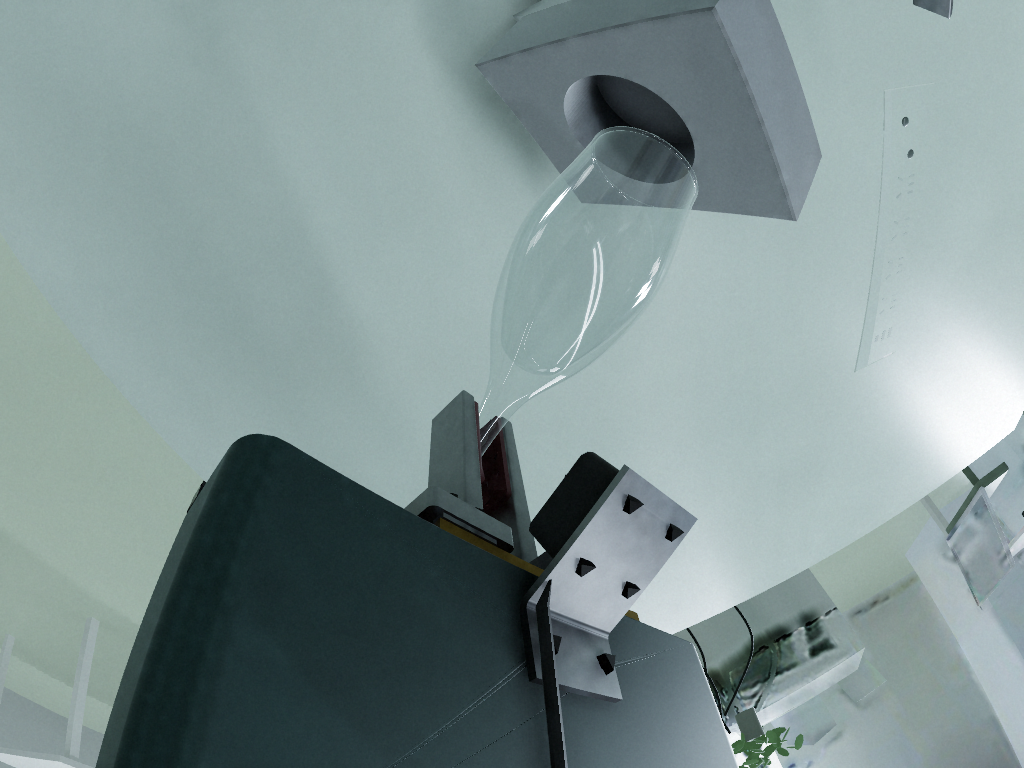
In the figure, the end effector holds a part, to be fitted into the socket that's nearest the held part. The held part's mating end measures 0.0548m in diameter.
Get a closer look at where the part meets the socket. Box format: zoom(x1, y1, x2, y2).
zoom(350, 0, 880, 530)
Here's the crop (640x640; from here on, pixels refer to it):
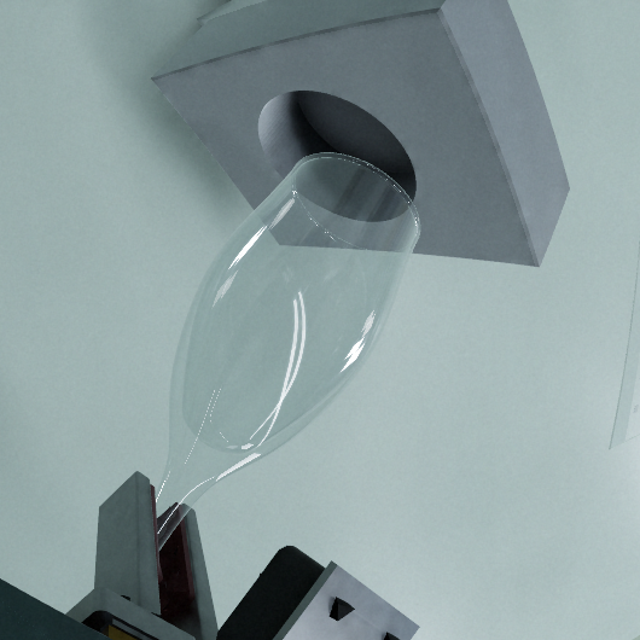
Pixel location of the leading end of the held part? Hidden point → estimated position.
(355, 205)
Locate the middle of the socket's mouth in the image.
(334, 160)
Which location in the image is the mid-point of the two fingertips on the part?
(147, 510)
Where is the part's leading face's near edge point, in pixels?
(381, 169)
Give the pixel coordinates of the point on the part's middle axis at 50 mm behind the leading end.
(287, 314)
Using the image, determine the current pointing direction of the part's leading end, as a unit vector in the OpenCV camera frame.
[0.52, -0.84, 0.16]
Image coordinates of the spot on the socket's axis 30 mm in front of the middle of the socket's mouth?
(293, 219)
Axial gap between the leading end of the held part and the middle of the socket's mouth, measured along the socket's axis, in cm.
0.64 cm
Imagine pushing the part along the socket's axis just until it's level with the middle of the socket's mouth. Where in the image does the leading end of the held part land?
(362, 193)
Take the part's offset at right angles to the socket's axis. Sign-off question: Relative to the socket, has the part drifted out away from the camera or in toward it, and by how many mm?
Out away from the camera, 7.1 mm
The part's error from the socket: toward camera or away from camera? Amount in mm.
Away from camera, 7.1 mm.
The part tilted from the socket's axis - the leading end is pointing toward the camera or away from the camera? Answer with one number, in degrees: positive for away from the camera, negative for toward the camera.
0
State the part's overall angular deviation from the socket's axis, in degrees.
1°
